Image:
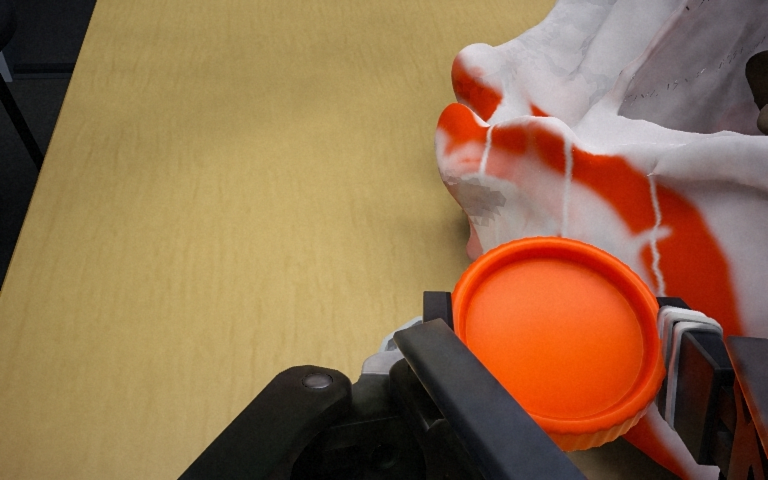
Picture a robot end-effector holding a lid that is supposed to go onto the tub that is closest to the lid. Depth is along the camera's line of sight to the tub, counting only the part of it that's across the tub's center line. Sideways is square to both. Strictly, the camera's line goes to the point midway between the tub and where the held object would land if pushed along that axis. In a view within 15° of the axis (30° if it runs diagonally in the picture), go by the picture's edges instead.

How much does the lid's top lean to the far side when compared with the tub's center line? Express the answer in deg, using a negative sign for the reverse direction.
-12
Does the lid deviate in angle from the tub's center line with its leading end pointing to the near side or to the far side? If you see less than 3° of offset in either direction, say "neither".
Far side
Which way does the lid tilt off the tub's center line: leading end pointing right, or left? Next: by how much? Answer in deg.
1° right
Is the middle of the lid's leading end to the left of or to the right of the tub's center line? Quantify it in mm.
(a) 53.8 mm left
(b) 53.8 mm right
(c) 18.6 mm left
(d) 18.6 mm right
d
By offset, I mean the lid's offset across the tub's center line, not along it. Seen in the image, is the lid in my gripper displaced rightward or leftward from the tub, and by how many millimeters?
Rightward, 18.6 mm
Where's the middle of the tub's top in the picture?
[457, 381]
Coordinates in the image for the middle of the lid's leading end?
[549, 344]
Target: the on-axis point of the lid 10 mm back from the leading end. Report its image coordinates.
[556, 325]
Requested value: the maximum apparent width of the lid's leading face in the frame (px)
224
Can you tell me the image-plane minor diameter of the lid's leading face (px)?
191
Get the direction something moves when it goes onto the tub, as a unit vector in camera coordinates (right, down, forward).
[-0.06, 0.71, 0.71]
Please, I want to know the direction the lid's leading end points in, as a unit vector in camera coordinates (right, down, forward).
[0.03, 0.56, 0.83]
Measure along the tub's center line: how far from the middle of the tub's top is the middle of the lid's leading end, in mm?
17.4 mm
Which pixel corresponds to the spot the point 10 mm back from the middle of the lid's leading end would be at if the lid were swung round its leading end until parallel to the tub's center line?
[559, 318]
